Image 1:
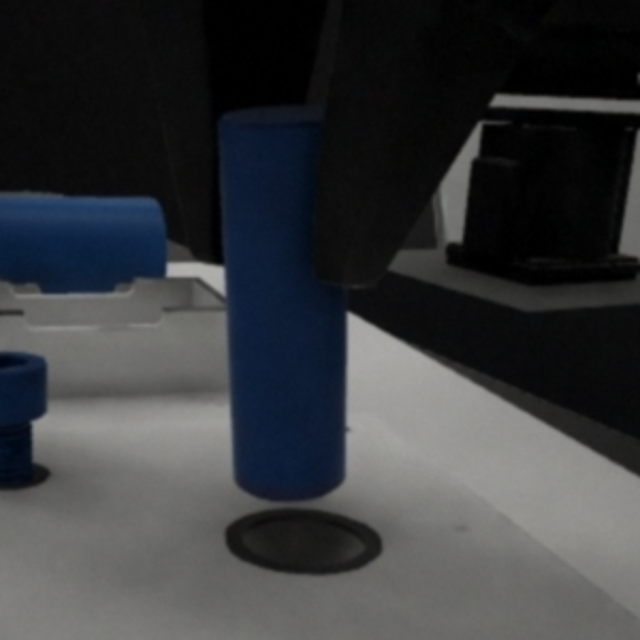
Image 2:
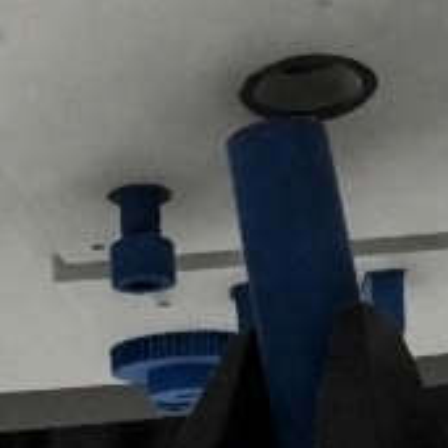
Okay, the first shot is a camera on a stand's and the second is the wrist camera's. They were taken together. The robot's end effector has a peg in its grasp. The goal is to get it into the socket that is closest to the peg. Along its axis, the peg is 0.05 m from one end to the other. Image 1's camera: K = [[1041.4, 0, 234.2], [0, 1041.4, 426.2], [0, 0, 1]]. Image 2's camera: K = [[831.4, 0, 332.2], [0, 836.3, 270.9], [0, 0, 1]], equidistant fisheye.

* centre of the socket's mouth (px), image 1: [303, 538]
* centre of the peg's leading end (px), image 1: [289, 477]
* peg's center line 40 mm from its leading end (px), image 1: [283, 194]
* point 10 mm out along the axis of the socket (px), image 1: [307, 471]
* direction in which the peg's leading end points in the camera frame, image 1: [0.04, 0.91, 0.41]
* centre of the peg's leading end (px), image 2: [275, 134]
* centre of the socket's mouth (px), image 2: [308, 90]
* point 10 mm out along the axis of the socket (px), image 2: [314, 147]
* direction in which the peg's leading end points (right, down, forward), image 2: [-0.18, -0.97, 0.17]
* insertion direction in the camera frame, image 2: [-0.11, -0.95, 0.28]
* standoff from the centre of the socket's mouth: 0.7 cm
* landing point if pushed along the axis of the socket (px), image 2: [272, 94]
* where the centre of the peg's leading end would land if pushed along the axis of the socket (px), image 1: [286, 522]
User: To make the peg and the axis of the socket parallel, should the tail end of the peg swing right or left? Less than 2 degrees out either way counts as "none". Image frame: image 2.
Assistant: left
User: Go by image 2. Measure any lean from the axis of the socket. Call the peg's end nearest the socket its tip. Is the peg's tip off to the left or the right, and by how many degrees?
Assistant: The left, 4°
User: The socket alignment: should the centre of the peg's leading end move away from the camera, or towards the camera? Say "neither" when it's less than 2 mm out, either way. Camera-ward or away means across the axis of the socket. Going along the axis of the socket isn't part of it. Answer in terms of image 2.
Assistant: neither
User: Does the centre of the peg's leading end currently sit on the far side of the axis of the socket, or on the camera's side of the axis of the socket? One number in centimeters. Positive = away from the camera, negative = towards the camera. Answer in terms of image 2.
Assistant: 0.0
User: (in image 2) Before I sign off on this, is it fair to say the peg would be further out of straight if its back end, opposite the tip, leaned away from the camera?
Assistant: Yes
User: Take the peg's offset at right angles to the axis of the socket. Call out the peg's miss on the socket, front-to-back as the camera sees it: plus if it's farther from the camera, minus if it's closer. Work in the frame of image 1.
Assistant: +5 mm
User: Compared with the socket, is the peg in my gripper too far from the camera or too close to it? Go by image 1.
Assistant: It's too far from the camera.
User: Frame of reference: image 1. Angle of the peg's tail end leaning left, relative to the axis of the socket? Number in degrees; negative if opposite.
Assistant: 4
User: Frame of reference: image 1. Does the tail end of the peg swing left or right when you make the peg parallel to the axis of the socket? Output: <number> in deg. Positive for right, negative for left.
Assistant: 4
